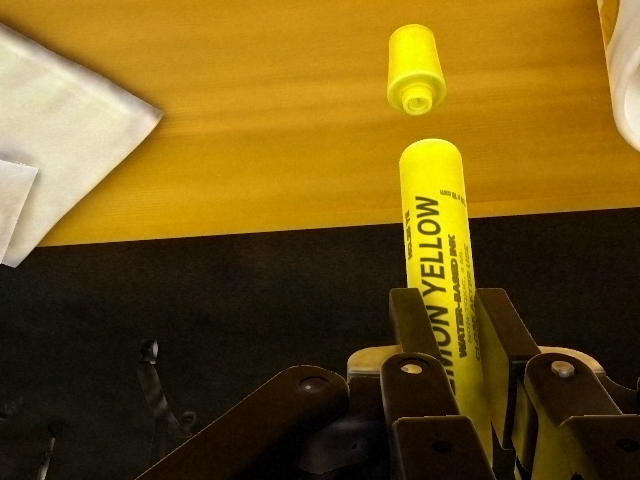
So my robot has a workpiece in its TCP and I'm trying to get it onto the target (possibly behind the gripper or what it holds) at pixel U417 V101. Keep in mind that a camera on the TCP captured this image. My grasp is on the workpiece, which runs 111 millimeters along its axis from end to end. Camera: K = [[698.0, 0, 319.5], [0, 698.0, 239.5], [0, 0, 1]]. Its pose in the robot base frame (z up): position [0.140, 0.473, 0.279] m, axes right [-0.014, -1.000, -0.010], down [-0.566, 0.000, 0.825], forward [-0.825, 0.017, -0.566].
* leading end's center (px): [429, 157]
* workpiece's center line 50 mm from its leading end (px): [443, 305]
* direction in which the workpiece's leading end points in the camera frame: [0.02, -0.83, 0.56]
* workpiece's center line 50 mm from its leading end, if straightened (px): [445, 305]
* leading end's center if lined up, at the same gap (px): [422, 152]
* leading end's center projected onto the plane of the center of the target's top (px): [424, 106]
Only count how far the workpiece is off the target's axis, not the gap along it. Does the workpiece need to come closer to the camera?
Yes.
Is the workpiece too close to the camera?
No.
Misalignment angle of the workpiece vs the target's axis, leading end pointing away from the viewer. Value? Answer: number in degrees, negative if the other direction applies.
0
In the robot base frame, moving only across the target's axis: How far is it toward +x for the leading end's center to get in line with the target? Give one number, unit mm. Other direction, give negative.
2
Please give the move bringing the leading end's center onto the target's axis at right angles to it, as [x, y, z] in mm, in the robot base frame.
[2.2, 2.5, 0.0]
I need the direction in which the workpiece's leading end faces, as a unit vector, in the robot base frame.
[0.00, -0.01, -1.00]
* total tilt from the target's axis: 1°
